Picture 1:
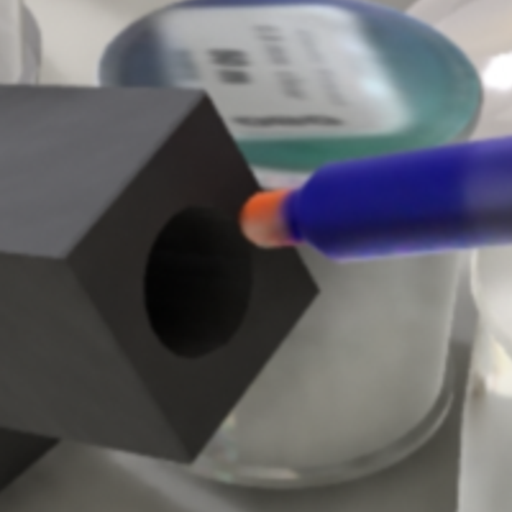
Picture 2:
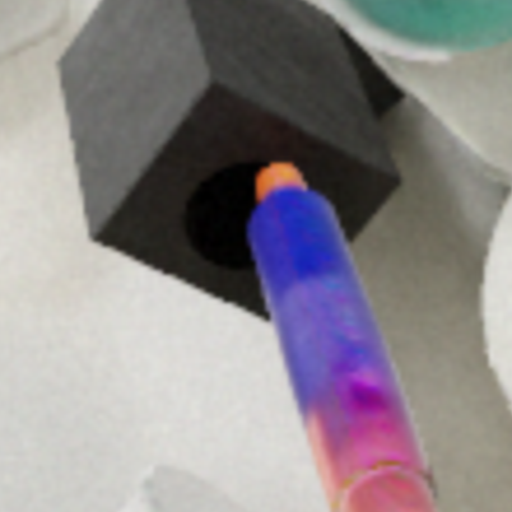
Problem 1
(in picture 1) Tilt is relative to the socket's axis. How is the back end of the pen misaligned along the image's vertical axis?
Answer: Tilted up
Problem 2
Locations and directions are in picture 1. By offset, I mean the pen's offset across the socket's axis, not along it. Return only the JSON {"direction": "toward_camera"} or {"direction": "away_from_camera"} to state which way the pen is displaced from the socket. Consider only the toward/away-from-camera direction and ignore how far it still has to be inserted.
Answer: {"direction": "away_from_camera"}
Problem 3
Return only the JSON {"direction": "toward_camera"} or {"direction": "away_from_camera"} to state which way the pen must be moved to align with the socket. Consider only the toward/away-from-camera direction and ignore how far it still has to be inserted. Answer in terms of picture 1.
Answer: {"direction": "toward_camera"}
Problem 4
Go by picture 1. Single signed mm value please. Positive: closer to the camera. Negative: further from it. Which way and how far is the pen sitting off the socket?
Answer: -4
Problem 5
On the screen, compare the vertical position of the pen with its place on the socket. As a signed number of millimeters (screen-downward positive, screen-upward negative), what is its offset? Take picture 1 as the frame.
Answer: -7 mm
